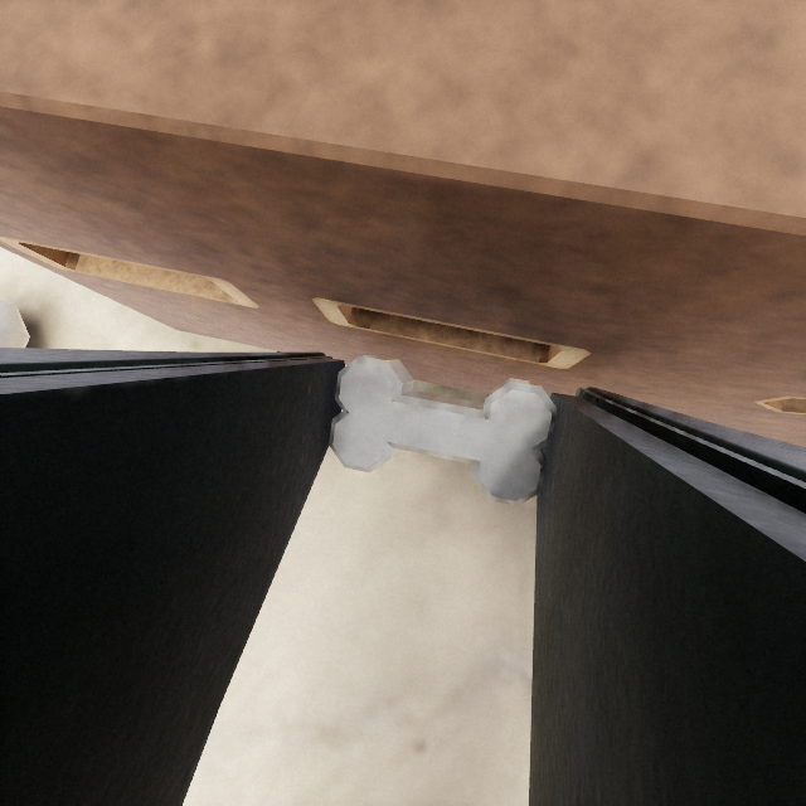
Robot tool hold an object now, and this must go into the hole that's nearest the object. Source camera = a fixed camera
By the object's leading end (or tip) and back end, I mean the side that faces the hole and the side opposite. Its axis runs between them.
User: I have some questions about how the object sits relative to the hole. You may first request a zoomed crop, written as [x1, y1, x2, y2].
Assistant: [180, 160, 670, 650]
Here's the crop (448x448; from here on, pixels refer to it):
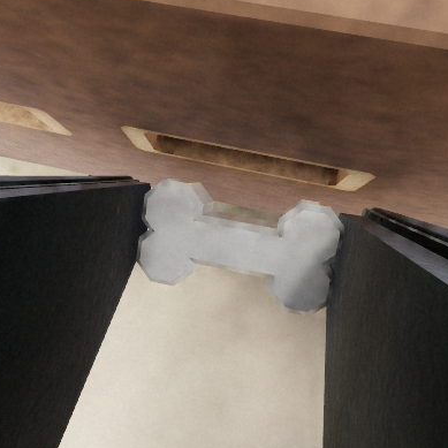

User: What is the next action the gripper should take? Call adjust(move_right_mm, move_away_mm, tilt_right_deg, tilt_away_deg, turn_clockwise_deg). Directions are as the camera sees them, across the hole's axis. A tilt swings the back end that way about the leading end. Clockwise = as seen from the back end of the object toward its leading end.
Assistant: adjust(-1.7, 0.8, -3, -14, 6)

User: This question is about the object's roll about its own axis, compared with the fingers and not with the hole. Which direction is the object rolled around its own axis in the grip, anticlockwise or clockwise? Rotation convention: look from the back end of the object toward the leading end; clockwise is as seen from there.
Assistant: anticlockwise

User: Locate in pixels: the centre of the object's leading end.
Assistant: (246, 191)

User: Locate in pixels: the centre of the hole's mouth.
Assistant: (243, 160)

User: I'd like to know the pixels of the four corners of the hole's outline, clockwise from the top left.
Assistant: (141, 131), (351, 172), (334, 186), (155, 151)

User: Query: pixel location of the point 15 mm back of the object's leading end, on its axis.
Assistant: (232, 278)

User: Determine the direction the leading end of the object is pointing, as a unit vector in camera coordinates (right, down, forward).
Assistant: [0.15, -0.98, -0.15]

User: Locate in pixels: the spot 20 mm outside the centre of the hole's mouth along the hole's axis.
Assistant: (217, 278)

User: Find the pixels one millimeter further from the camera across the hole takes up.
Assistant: 1.6

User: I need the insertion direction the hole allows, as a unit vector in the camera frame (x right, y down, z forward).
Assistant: [0.22, -0.97, 0.09]

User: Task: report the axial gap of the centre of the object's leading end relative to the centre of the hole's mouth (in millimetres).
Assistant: 5.2 mm

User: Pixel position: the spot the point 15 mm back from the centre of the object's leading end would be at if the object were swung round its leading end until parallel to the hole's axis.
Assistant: (227, 281)

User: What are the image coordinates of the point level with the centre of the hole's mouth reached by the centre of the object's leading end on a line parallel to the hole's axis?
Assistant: (253, 161)

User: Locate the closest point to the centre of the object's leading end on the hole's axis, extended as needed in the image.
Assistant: (236, 190)
